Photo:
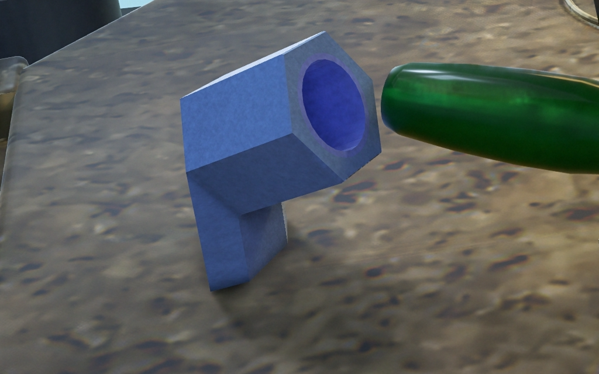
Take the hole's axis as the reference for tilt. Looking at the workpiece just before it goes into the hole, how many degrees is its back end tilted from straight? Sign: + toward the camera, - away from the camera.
-7°
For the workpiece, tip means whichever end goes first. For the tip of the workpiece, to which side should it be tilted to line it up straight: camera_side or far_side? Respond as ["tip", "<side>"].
["tip", "far_side"]
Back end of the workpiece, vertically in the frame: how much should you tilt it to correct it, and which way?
27°, up
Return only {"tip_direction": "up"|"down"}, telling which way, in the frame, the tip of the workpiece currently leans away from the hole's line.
{"tip_direction": "up"}
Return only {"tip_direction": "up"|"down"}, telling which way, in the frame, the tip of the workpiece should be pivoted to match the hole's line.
{"tip_direction": "down"}
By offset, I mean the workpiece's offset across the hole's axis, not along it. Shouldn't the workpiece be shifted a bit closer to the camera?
Yes
